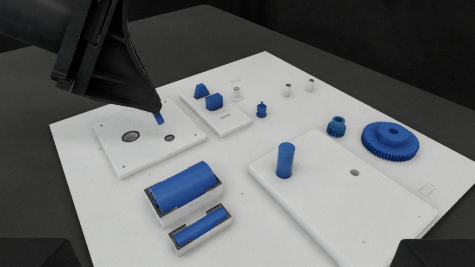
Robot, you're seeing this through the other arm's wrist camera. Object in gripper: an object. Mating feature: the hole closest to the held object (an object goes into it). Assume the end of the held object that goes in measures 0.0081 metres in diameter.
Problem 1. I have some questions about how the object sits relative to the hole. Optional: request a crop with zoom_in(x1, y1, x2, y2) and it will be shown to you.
zoom_in(110, 70, 210, 170)
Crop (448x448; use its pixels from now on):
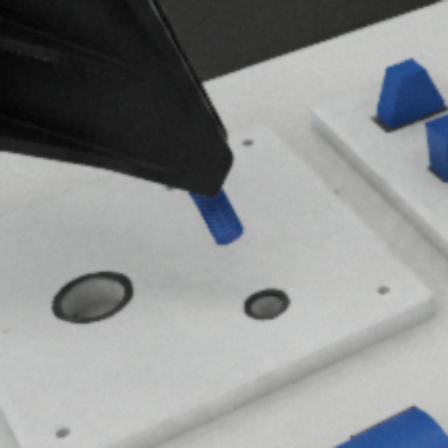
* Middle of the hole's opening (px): (266, 304)
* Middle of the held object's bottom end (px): (230, 236)
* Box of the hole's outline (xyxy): [250, 293, 282, 315]
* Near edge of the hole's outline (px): (269, 314)
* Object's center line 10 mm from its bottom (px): (213, 204)
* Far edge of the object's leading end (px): (229, 229)
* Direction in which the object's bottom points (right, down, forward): [0.27, 0.79, 0.55]
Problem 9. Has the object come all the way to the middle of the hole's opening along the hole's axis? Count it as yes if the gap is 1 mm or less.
No
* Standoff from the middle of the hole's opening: 26.2 mm
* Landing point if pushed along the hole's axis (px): (249, 311)
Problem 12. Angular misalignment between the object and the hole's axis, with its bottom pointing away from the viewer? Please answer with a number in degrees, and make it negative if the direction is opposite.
-10
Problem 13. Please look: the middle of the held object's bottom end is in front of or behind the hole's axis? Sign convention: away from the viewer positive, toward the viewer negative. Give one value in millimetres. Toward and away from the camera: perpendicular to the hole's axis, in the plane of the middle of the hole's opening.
-1.3
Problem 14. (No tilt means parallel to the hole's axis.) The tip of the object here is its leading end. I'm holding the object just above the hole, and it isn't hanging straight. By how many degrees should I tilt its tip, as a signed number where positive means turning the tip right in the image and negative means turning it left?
-12°
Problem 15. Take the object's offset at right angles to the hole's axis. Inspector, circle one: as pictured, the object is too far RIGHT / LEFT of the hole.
Left
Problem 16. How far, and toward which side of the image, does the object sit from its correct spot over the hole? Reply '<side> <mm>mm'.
left 5.0mm
